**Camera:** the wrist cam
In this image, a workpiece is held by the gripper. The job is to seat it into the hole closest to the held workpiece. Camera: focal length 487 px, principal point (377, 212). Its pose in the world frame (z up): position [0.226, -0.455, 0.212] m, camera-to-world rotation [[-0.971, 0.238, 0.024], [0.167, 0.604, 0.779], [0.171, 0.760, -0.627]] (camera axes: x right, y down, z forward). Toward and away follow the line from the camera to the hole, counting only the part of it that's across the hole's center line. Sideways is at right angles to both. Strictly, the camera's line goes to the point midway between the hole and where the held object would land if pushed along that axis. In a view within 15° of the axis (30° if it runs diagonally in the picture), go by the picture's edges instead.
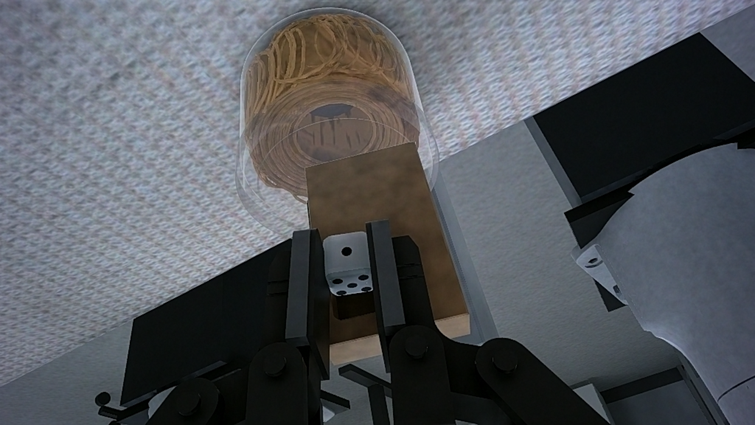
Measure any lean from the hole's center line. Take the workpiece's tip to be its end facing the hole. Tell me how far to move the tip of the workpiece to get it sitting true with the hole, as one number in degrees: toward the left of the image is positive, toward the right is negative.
-3°

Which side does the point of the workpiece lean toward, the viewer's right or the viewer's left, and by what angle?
The viewer's left, 3°

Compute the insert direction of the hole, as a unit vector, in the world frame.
[0.00, 1.00, 0.00]

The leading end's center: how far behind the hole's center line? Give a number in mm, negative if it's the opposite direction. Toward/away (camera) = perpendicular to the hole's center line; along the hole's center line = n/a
3.0

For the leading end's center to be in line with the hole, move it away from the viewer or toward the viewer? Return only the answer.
toward

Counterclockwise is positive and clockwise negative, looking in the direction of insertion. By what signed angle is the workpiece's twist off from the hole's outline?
-3°

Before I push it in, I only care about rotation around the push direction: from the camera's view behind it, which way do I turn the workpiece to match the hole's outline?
Counterclockwise

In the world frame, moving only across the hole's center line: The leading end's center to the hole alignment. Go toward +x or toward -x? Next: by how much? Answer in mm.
1.4 mm +x

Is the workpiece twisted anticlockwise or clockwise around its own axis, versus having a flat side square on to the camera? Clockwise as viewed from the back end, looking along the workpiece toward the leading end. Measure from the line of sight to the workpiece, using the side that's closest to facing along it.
clockwise

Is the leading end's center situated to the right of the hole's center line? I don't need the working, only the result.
yes

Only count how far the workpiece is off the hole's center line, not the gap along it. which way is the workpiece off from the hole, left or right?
right

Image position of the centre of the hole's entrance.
(354, 294)

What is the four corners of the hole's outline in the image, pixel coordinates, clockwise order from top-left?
(329, 279), (374, 269), (382, 310), (334, 321)

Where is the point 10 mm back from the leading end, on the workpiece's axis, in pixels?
(349, 260)

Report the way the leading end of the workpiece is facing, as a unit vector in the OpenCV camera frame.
[0.09, 0.57, 0.82]

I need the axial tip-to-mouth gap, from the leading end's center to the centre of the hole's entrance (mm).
6.8
